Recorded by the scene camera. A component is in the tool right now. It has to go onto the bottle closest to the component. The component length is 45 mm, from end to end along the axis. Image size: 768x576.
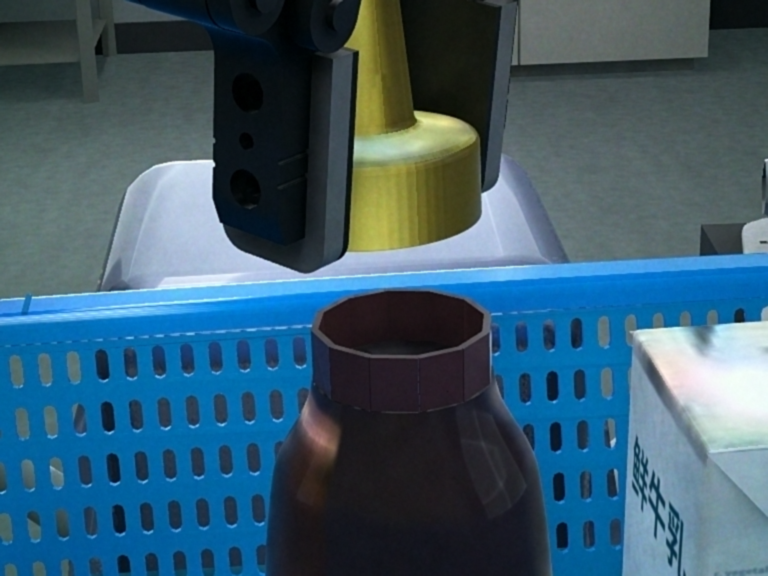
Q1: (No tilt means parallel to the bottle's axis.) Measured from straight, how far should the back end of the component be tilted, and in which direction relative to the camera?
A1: 2.4°, toward the camera

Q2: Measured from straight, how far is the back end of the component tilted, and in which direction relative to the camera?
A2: 2.4°, away from the camera

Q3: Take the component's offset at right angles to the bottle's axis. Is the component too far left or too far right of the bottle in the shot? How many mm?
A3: Left, 5.4 mm

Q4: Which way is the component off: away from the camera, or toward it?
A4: toward

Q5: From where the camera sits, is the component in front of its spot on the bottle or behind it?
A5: in front
